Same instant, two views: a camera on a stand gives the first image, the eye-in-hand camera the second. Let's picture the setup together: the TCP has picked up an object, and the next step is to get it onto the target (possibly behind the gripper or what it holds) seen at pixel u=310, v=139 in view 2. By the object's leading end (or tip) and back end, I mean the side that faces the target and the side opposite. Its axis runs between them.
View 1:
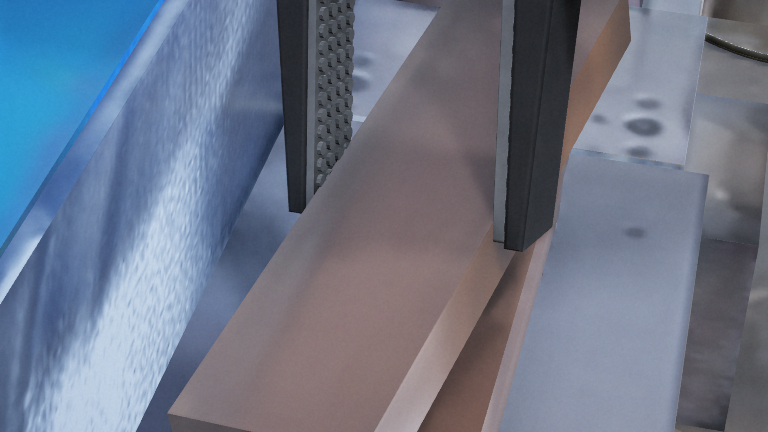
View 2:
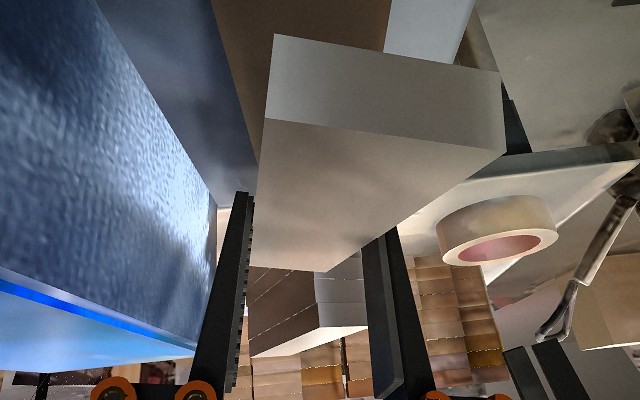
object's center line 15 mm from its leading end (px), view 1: (422, 184)
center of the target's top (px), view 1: (436, 265)
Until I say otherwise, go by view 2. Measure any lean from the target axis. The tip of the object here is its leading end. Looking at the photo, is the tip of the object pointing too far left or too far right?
It's pointing too far right.
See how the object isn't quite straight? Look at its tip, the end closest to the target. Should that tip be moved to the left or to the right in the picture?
Left
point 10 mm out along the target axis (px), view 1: (439, 232)
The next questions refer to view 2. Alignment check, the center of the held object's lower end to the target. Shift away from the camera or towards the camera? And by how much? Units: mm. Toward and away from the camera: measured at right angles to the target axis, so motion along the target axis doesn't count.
towards, 11.9 mm
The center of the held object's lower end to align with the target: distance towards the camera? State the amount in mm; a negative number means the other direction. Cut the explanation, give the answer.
11.9
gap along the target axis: 17.6 mm
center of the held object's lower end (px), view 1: (430, 233)
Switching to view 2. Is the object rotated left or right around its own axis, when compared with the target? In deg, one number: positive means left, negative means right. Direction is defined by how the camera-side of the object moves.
-11
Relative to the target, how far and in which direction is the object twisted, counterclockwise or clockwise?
It's twisted 11° clockwise.
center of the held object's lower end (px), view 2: (314, 194)
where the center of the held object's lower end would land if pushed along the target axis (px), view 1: (425, 292)
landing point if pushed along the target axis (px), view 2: (310, 155)
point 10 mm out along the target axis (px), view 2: (313, 161)
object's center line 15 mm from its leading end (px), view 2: (312, 231)
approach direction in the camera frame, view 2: [-0.10, -0.90, 0.43]
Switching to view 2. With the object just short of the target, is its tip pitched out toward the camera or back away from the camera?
Out toward the camera
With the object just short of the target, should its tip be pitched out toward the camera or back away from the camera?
Back away from the camera
